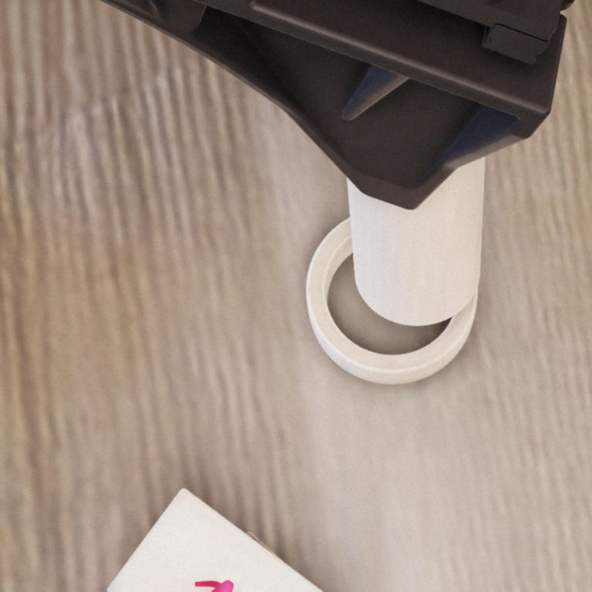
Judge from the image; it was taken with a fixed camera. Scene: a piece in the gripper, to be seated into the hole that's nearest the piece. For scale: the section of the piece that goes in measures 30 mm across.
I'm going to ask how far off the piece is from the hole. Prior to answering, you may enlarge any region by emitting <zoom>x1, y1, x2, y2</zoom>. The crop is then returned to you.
<zoom>220, 80, 570, 430</zoom>
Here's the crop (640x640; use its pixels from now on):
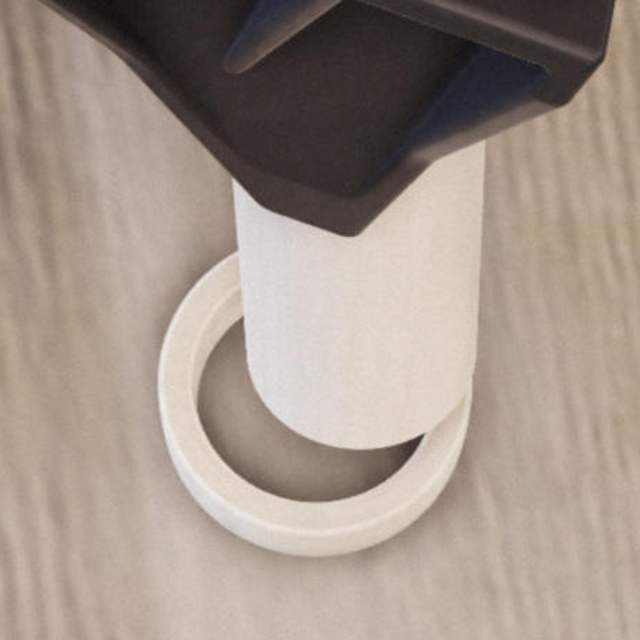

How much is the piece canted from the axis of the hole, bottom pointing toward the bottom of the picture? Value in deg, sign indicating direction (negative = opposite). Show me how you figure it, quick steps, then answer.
Bottom at (361, 349)
20 mm back along its center line: (360, 268)
If it were straight, that would be at (364, 308)
The difference has a component of 41.8 px toward the top of the picture
At about 7.7 px/mm, that's 41.8 / 7.7 = 5.4 mm
Its tail end leans asin(5.4 / 20) = 16° that way, so its bottom points toward the bottom of the picture
Final answer: +16

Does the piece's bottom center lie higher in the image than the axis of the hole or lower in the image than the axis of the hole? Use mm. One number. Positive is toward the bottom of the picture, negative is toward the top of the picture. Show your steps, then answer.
Bottom at (361, 349), hole at (314, 380)
Gap along the axis ≈ 9.4 mm
Pushed straight in, it lands at (359, 366)
Its miss has a component of 13.5 px toward the top of the picture
Scale that way ≈ 7.25 px/mm
Offset = 13.5 / 7.25 = 1.9 mm
Final answer: -1.9

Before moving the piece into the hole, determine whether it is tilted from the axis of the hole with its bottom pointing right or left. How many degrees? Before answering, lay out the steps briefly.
Bottom at (361, 349)
20 mm back along its center line: (360, 268)
If it were straight, that would be at (364, 308)
The difference has a component of 3.3 px left
At about 8.01 px/mm, that's 3.3 / 8.01 = 0.4 mm
Its tail end leans asin(0.4 / 20) = 1° that way, so its bottom points right
Final answer: right, 1 degree
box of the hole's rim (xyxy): [191, 260, 439, 503]
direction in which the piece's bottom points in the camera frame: [0.07, 0.49, 0.87]
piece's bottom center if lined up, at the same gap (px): (314, 363)
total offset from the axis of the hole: 6.4 mm
